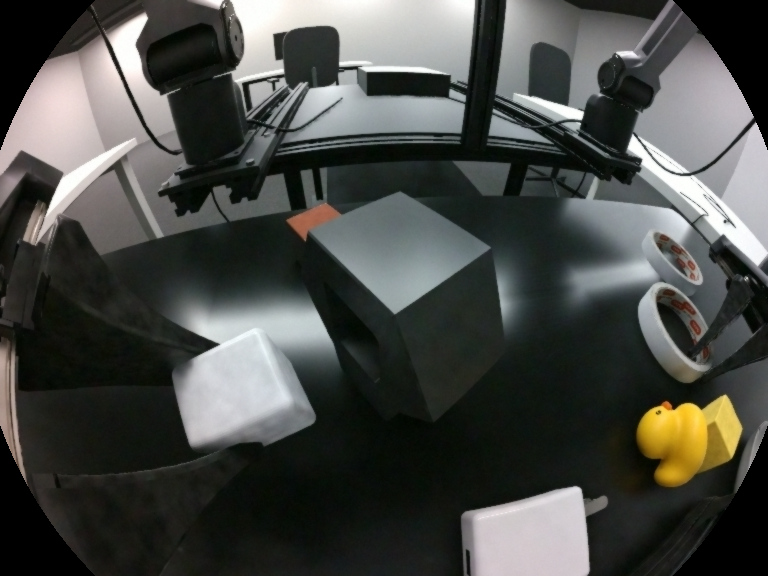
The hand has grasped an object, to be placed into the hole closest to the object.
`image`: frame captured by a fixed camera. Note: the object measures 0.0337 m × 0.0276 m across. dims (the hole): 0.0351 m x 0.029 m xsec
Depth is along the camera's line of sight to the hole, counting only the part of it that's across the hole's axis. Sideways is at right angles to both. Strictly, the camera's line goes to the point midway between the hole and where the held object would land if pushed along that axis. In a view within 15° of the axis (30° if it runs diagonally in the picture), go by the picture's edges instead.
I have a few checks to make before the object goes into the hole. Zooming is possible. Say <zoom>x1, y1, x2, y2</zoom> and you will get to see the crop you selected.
<zoom>130, 230, 440, 540</zoom>
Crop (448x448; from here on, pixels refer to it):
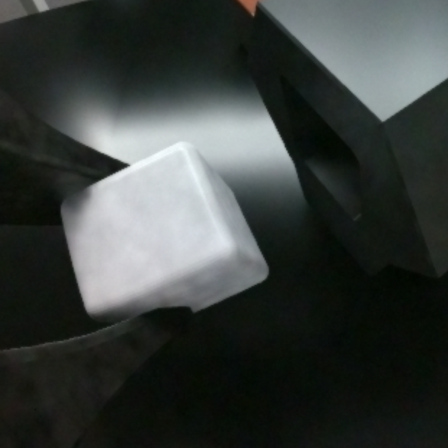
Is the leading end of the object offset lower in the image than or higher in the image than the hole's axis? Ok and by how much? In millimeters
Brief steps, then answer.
Leading end at (234, 213), hole at (321, 155)
Gap along the axis ≈ 24.3 mm
Pushed straight in, it lands at (322, 157)
Its miss has a component of 1.9 px down in the image
Scale that way ≈ 4.28 px/mm
Offset = 1.9 / 4.28 = 0.4 mm
Final answer: 0.4 mm lower
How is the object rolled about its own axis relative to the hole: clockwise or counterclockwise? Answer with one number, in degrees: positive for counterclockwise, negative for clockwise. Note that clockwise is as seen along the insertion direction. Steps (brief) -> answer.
Across its leading end, its midline runs from (213, 164) to (259, 267)
Matched to the hole, that would run from (215, 168) to (257, 265)
So it's rolled about 8° clockwise
Final answer: -8
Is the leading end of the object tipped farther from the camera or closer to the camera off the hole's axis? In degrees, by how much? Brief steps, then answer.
If it were straight, the object would be seen about 90° from end-on
It's seen about 98° from end-on
Its tail end leans 98 - 90 = 8° farther from the camera, so its leading end points closer to the camera
Final answer: 8° closer
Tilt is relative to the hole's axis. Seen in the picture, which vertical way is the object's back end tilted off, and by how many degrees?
Up, 6°
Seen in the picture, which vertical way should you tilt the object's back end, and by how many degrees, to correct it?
Down, 6°
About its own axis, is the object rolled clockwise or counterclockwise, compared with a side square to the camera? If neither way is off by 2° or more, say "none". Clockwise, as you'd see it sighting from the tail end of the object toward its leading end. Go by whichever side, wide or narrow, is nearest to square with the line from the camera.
counterclockwise
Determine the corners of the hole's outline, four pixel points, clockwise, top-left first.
(277, 68), (360, 158), (361, 228), (297, 153)
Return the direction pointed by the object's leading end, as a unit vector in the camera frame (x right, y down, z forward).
[0.86, -0.42, 0.30]
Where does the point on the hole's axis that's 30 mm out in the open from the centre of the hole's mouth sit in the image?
(212, 225)
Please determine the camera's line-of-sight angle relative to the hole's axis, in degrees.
76
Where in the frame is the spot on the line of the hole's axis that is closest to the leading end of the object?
(233, 212)
